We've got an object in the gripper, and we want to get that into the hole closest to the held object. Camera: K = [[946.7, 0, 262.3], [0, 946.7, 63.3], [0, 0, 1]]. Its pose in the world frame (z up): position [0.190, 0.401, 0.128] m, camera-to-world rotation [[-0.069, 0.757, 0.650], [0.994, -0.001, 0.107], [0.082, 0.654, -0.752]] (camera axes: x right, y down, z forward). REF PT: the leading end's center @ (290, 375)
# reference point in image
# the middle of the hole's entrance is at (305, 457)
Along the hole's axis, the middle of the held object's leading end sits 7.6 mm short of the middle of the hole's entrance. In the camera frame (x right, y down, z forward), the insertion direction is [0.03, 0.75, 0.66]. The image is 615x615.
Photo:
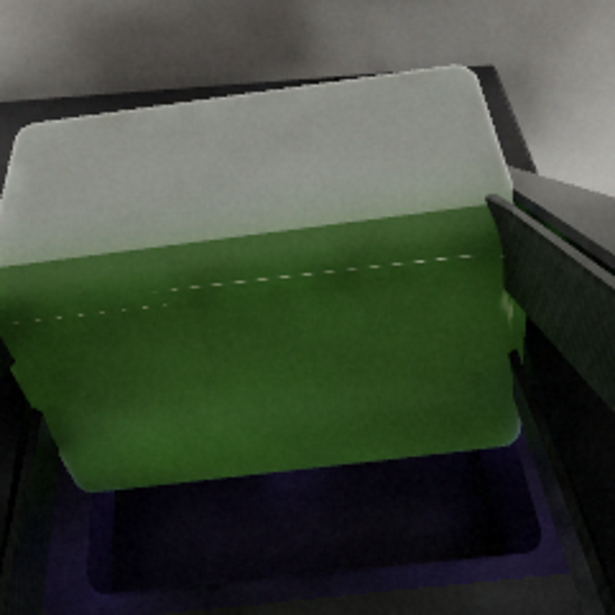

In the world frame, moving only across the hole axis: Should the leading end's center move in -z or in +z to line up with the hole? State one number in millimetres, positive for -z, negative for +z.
-7

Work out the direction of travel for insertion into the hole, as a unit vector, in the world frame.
[1.00, 0.10, 0.00]

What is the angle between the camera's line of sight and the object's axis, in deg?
32°

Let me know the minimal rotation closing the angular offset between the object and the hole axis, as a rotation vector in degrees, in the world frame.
[0, 2, -7]

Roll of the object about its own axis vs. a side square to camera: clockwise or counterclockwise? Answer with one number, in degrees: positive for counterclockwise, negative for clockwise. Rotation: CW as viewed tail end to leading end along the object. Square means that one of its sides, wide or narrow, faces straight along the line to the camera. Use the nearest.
-8

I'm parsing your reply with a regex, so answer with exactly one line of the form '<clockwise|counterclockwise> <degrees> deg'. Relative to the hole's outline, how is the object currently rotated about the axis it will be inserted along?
clockwise 2 deg

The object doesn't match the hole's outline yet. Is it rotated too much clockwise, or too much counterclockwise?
It's rotated too much clockwise.

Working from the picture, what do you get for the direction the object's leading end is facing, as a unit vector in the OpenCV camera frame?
[0.15, 0.76, 0.64]

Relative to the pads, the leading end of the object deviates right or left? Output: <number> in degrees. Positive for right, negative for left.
-1

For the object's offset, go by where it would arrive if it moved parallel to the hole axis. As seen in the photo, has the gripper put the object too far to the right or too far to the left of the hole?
It has put it too far to the left.

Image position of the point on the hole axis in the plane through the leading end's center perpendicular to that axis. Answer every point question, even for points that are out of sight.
(305, 426)

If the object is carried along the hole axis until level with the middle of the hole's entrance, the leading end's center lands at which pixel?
(290, 407)

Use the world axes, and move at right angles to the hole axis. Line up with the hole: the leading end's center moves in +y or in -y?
+y

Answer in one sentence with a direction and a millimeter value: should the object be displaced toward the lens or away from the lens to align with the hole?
It should be displaced 7 mm toward the lens.

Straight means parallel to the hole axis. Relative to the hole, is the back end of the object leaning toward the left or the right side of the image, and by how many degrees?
Toward the left side, 7 degrees

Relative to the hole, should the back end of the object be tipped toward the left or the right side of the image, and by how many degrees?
Toward the right side, 7 degrees

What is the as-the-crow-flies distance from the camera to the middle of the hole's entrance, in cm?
12.9 cm

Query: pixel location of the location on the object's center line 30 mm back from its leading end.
(253, 220)

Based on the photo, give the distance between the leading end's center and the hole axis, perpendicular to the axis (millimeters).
7 mm
